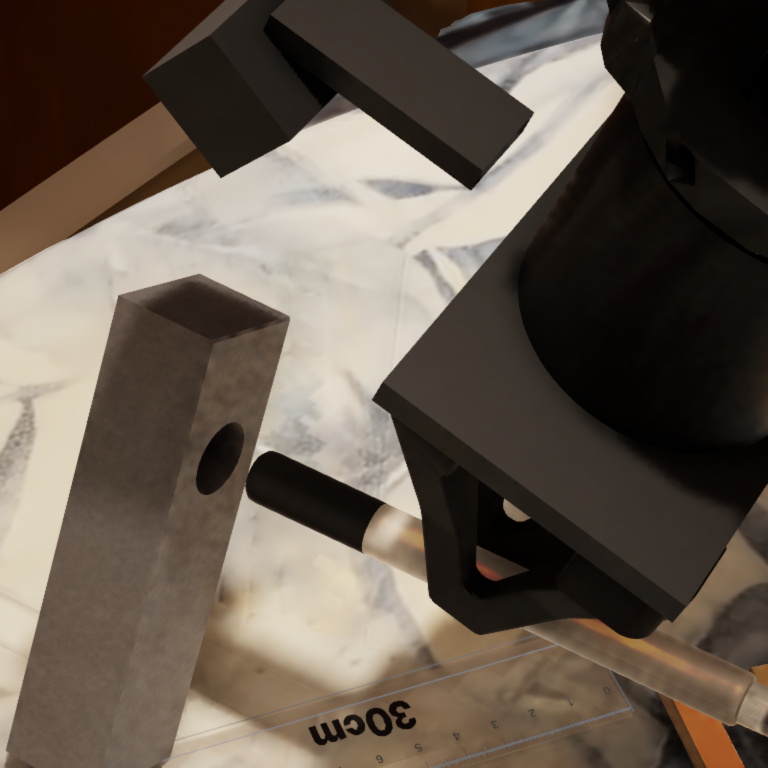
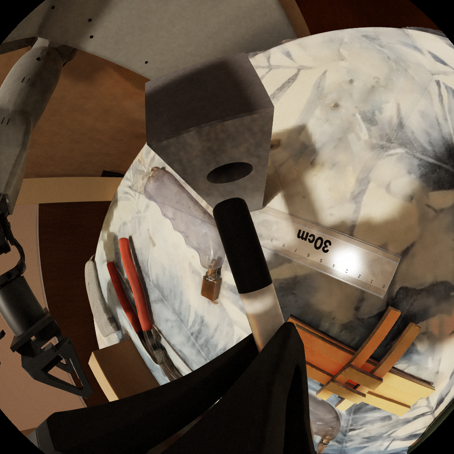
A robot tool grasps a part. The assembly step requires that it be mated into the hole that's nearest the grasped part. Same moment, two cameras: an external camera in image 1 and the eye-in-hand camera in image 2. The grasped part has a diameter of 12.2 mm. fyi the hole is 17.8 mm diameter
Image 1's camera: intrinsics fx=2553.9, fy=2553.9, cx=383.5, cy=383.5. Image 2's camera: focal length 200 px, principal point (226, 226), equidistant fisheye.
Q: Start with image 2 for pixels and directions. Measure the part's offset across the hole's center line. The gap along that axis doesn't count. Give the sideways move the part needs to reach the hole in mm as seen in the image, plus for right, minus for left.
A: +3.4 mm
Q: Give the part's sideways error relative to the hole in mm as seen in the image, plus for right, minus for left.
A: -3.4 mm
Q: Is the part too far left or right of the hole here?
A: left
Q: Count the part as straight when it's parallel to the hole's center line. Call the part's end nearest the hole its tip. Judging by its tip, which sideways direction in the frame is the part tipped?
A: Left
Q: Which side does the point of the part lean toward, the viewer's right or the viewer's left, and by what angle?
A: The viewer's left, 5°
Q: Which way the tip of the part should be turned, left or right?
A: It should be turned to the right.
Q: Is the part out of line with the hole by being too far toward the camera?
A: Yes
